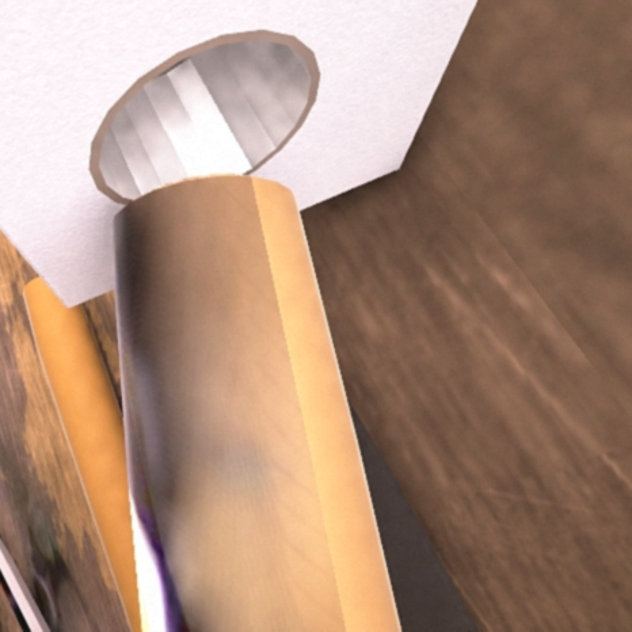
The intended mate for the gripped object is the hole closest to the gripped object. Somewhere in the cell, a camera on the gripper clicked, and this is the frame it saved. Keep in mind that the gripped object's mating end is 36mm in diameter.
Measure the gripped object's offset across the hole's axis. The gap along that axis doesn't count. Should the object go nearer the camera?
Yes

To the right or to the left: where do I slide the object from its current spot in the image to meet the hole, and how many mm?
To the right, 7 mm

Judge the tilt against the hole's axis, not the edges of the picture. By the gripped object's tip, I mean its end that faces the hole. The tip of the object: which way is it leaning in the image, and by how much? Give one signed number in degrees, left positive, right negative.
-16°

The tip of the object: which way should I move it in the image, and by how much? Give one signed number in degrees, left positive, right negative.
16°

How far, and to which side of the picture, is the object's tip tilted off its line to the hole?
16° to the right
